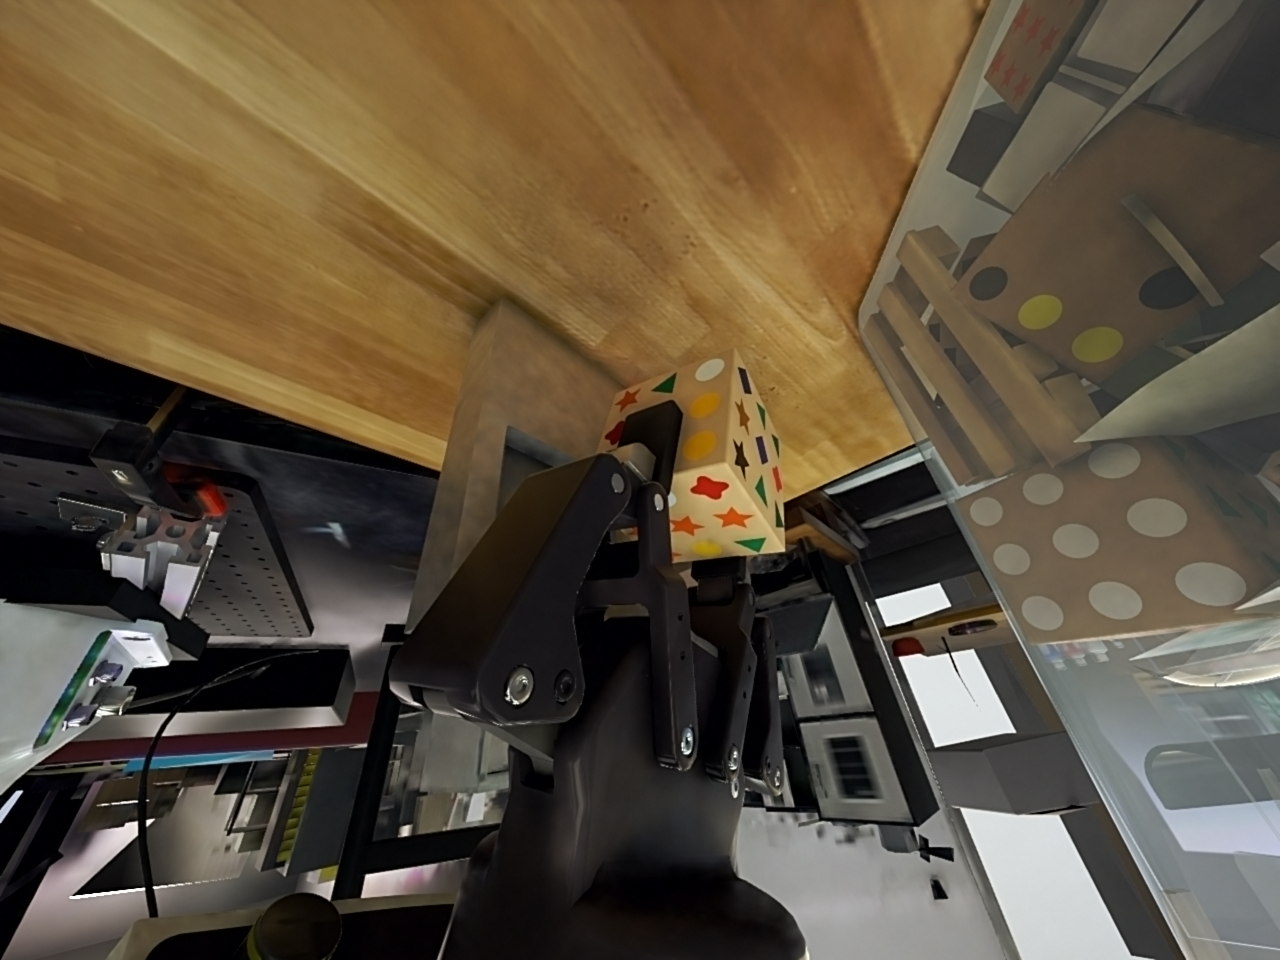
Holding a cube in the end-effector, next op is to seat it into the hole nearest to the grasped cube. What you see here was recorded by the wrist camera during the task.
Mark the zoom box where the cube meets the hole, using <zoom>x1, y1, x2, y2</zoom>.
<zoom>440, 310, 840, 710</zoom>
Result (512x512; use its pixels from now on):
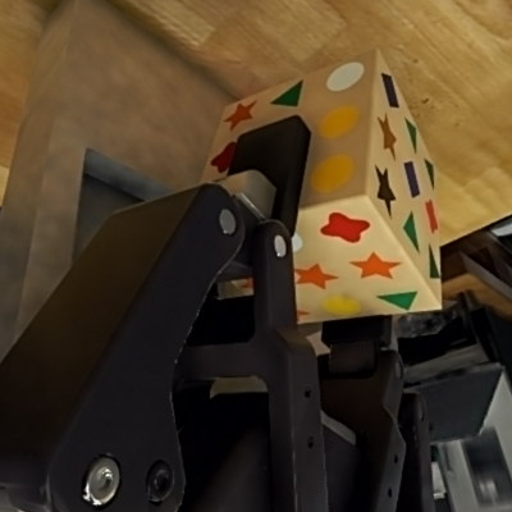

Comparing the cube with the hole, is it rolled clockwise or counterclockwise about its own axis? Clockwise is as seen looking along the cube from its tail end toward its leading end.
Clockwise

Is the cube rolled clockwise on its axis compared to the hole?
Yes

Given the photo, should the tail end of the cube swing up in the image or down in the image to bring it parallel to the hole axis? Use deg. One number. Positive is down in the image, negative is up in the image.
-14

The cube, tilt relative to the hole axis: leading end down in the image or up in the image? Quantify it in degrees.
Up, 14 degrees

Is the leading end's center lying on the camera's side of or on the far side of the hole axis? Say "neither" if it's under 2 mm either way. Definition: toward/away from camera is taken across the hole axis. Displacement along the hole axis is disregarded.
Far side

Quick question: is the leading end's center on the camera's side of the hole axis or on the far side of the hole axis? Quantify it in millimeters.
Far side, 26.0 mm

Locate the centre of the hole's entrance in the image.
(159, 257)

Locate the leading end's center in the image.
(250, 217)

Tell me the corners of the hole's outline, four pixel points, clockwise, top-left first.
(85, 145), (221, 214), (229, 365), (62, 325)

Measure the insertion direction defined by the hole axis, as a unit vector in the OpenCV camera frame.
[-0.74, 0.42, 0.53]

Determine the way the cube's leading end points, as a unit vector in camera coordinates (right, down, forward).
[-0.83, 0.19, 0.53]

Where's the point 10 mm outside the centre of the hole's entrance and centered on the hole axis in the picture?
(179, 245)

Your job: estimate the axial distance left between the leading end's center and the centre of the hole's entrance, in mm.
22.4 mm

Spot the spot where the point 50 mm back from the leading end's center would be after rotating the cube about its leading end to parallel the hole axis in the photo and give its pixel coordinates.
(372, 147)

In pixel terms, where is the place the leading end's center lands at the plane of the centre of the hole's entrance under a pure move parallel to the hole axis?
(206, 242)
